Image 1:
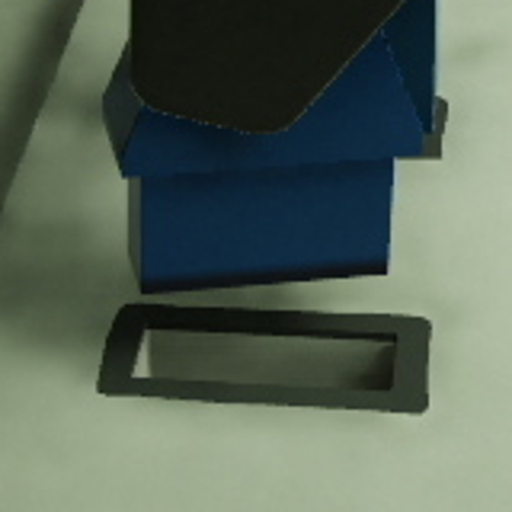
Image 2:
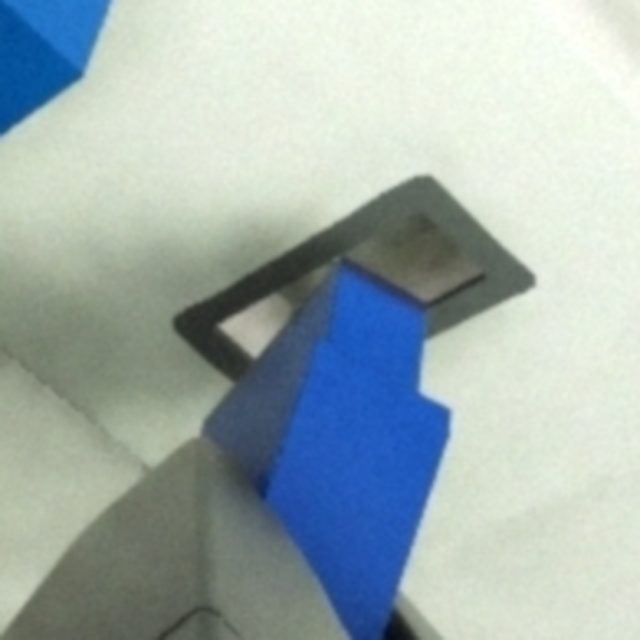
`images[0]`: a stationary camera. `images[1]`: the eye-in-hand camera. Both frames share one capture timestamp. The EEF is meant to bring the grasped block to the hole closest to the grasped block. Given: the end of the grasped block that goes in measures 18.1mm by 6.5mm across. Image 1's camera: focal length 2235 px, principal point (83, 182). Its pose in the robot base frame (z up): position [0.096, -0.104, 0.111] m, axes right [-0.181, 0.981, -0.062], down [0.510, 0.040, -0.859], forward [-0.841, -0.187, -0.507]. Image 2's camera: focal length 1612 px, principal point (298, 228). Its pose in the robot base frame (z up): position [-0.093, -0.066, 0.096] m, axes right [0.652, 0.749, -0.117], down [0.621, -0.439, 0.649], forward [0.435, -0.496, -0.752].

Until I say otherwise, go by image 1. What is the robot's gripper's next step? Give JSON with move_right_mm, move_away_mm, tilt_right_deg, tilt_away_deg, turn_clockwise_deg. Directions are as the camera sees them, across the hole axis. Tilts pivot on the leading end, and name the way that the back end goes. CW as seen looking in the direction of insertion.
{"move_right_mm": 0.4, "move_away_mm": -1.8, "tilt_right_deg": -2, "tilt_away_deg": -3, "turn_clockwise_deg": 18}
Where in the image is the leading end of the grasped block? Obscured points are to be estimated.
(256, 262)
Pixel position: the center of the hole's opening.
(264, 355)
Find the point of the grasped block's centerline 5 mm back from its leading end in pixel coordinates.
(257, 202)
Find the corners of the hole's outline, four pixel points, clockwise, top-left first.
(144, 320), (399, 333), (392, 392), (128, 377)
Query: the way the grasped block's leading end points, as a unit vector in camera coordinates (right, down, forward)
[0.02, 0.89, 0.47]
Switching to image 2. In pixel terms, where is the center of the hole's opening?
(345, 304)
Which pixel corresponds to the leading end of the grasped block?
(311, 365)
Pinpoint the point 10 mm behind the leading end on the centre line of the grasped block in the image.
(291, 473)
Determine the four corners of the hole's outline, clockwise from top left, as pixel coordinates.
(209, 328), (421, 209), (489, 278), (278, 388)
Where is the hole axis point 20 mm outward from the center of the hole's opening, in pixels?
(313, 530)
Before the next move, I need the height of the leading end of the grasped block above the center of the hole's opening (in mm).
7.0
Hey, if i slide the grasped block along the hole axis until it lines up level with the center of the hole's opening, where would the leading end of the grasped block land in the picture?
(322, 293)
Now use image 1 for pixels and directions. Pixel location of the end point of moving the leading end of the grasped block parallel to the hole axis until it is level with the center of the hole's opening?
(258, 341)
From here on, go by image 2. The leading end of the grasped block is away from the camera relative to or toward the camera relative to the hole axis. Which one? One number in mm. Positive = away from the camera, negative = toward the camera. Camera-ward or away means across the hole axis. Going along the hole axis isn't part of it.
-0.7
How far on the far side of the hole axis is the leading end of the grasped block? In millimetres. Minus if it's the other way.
-0.7
